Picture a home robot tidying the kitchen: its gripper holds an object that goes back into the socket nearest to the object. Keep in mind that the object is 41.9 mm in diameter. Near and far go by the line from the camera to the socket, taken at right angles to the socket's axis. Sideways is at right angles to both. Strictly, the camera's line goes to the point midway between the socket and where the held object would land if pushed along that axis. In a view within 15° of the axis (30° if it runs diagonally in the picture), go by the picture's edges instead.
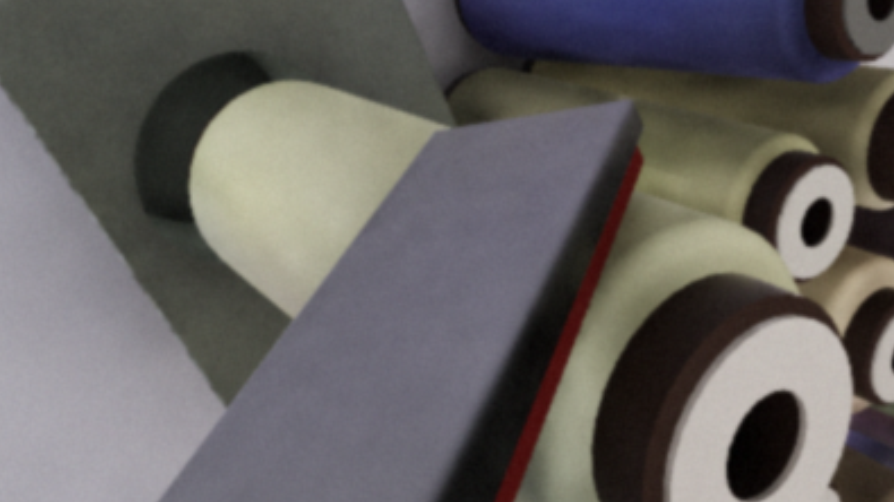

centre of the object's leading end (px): (277, 174)
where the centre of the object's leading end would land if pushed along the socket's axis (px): (268, 169)
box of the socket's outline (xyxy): [134, 51, 343, 264]
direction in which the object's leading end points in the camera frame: [-0.47, -0.19, 0.86]
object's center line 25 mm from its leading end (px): (324, 199)
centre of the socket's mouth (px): (246, 160)
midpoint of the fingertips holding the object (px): (604, 280)
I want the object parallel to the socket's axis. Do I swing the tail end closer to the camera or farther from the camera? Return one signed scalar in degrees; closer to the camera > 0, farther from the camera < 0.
-1
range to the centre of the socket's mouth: 17.7 cm
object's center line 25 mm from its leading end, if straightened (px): (325, 201)
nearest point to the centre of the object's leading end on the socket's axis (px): (254, 165)
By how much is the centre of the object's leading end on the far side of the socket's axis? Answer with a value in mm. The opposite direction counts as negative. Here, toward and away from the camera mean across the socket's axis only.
5.7
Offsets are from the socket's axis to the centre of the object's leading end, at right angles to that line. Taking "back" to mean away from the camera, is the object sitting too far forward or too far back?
too far back
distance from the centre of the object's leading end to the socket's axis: 5.8 mm
